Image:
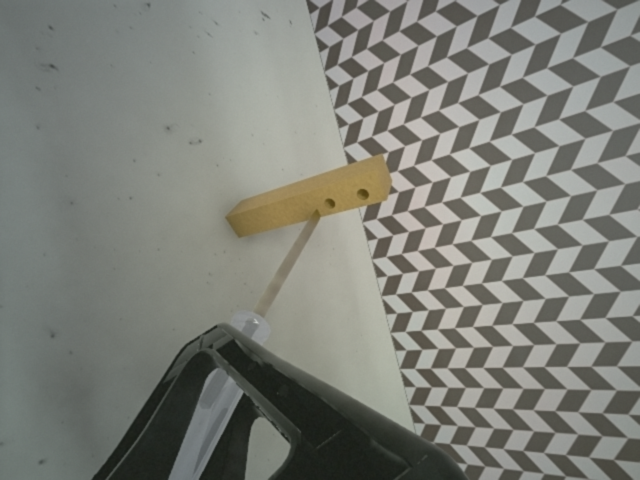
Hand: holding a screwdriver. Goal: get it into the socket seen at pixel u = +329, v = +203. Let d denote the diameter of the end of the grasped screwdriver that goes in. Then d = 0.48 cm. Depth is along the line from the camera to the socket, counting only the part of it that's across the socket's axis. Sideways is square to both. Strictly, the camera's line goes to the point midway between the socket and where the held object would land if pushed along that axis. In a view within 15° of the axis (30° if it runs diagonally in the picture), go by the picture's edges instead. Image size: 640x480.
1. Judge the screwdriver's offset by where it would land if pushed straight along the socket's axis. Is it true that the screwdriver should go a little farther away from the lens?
No

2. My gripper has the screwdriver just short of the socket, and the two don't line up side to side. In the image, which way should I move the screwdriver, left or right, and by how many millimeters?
Right, 2.6 mm

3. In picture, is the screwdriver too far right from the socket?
No

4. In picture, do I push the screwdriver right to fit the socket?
Yes
